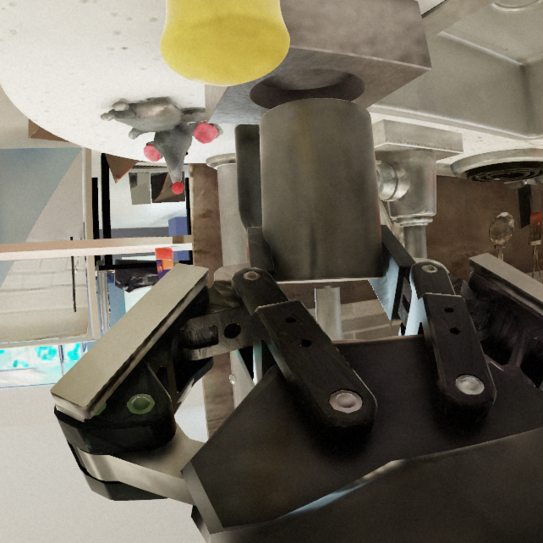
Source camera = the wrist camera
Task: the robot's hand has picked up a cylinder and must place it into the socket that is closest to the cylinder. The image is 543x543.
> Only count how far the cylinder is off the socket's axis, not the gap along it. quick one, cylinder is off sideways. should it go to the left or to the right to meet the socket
to the left
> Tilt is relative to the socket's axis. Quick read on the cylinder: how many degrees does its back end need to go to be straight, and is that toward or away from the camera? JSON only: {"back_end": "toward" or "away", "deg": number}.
{"back_end": "away", "deg": 4.7}
